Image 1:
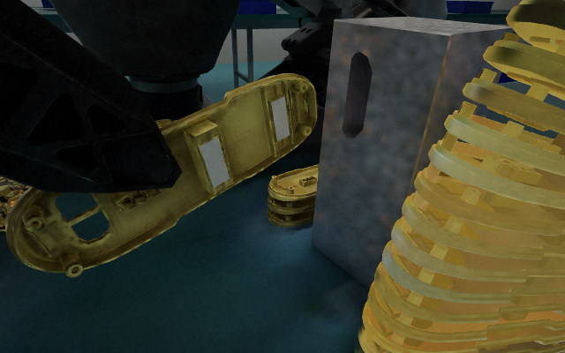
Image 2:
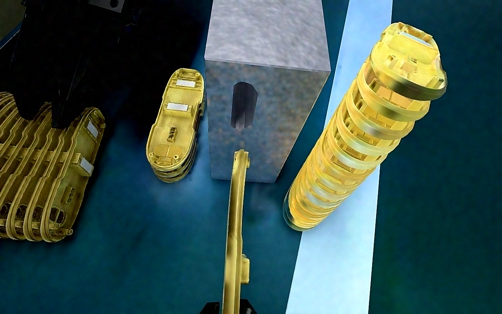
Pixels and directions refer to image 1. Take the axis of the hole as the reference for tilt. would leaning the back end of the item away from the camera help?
no
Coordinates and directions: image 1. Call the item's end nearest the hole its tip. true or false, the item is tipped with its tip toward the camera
true
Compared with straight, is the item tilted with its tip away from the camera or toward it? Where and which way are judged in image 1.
It's tilted with its tip toward the camera.
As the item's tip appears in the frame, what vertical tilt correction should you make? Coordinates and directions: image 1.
Tip tilted down
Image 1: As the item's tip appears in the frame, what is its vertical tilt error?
Tip tilted up
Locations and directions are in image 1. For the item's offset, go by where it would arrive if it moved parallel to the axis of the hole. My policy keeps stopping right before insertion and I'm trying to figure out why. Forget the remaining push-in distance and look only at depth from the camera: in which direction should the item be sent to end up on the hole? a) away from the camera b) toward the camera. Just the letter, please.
a
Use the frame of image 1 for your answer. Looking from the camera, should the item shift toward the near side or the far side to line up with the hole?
Far side
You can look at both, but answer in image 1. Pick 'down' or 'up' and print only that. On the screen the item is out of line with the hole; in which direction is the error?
up
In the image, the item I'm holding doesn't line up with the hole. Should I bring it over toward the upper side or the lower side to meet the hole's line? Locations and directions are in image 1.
lower
